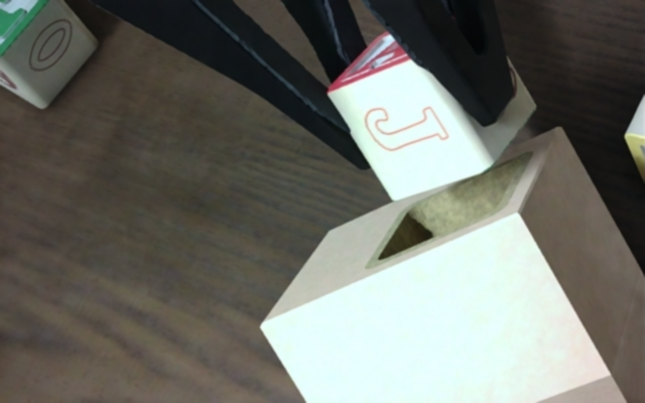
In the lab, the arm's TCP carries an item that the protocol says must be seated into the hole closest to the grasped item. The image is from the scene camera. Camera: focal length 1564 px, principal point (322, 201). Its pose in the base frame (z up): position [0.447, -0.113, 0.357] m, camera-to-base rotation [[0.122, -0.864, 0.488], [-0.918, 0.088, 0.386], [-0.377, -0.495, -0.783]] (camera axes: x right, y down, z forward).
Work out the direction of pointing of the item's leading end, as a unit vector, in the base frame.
[-0.51, -0.31, -0.81]
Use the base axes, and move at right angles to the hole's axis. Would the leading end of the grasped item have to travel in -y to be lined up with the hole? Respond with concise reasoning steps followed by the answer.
Move right ≈ -9.3 mm, along [0.50, -0.87, -0.02]
Move away from the camera ≈ 0.8 mm, along [0.66, 0.39, -0.65]
y: -9.3 × -0.87 + 0.8 × 0.39 = 8.4 mm
Answer: No
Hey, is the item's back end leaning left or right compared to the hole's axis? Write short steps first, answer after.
Leading end at (465, 154)
30 mm back along its center line: (398, 45)
If it were straight, that would be at (400, 41)
The difference has a component of 3.7 px left
At about 4.45 px/mm, that's 3.7 / 4.45 = 0.8 mm
Its back end leans asin(0.8 / 30) = 2° that way, so its leading end points right
Answer: Left
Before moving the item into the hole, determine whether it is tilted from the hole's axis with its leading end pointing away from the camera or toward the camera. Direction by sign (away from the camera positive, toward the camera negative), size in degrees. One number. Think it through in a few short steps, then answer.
Leading end at (465, 154)
30 mm back along its center line: (398, 45)
If it were straight, that would be at (400, 41)
The difference has a component of 1.3 px toward the camera
At about 0.63 px/mm, that's 1.3 / 0.63 = 2.1 mm
Its back end leans asin(2.1 / 30) = 4° that way, so its leading end points away from the camera
Answer: 4
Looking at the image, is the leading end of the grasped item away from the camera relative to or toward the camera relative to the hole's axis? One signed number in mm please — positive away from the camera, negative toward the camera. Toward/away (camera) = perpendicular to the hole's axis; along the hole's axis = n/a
-0.8
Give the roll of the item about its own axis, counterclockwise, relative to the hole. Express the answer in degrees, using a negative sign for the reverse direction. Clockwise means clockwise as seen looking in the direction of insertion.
-15
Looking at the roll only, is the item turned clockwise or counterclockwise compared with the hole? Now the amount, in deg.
15° clockwise
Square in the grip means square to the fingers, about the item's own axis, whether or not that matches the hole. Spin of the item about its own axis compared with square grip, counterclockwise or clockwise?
Clockwise
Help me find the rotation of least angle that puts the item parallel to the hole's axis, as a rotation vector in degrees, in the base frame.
[-1, 4, -1]
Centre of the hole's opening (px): (450, 209)
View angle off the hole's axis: 76°
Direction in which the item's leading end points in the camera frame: [0.52, 0.81, 0.27]
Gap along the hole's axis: 9.8 mm
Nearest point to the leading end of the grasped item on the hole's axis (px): (429, 173)
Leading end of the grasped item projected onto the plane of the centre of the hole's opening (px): (485, 189)
